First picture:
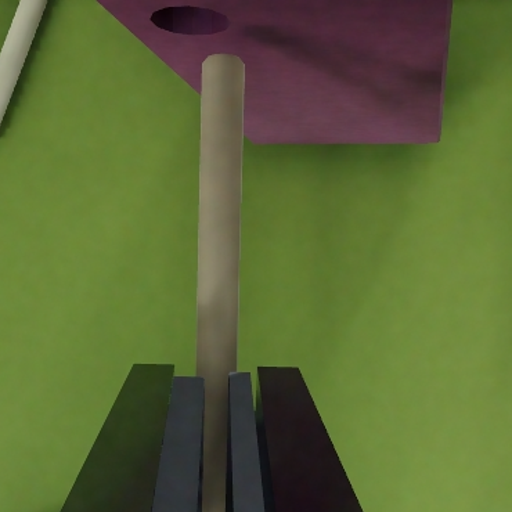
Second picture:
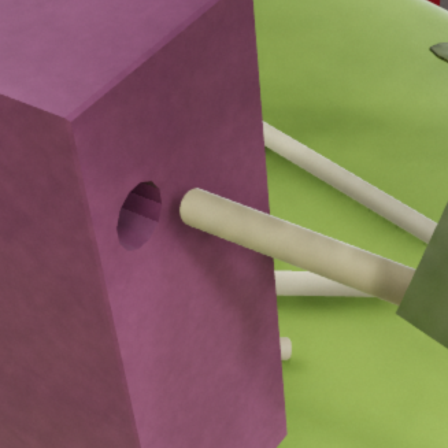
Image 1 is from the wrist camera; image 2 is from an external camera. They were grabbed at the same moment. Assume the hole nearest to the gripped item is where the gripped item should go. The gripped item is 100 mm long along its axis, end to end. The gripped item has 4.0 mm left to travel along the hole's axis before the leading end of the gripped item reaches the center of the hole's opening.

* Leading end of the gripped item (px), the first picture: (223, 58)
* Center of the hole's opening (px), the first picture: (190, 21)
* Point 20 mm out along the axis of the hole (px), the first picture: (182, 222)
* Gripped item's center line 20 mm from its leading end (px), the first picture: (218, 263)
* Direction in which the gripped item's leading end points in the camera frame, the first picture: [0.02, -1.00, -0.06]
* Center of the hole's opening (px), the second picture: (139, 216)
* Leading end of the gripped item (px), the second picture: (188, 204)
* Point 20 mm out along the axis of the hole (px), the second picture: (292, 276)
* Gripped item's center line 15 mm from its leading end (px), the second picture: (304, 248)
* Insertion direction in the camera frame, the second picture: [-0.87, -0.38, 0.32]
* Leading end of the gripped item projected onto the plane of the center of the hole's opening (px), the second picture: (159, 193)
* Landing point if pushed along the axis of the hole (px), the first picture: (225, 17)
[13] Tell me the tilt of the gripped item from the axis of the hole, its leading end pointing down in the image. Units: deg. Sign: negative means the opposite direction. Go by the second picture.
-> 0
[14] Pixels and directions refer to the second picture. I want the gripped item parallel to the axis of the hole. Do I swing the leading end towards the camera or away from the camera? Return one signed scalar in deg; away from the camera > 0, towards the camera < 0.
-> +1
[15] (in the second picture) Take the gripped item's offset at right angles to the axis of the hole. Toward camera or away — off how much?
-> 2.2 mm away from the camera.
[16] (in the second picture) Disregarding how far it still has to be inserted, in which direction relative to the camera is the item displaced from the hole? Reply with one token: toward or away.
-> away
